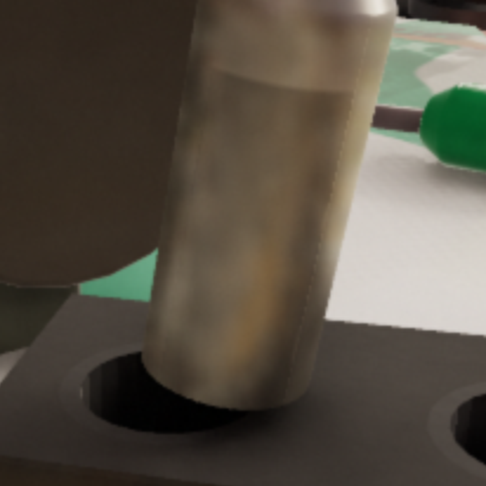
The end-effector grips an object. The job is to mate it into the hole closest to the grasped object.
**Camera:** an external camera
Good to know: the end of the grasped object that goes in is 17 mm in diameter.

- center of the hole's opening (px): [169, 388]
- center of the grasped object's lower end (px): [224, 369]
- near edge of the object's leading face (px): [225, 411]
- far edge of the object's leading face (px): [223, 332]
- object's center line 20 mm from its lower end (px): [262, 176]
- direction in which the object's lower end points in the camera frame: [-0.13, 0.85, 0.51]
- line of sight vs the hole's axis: 62 degrees
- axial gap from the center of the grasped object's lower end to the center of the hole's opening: 2.9 mm
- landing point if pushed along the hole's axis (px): [223, 395]
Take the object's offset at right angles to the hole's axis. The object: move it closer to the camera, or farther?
Farther
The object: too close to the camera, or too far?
Too close
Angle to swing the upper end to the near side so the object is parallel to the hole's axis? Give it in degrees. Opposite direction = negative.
-1
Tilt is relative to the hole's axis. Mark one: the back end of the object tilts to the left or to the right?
right
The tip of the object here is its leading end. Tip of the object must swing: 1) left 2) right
2
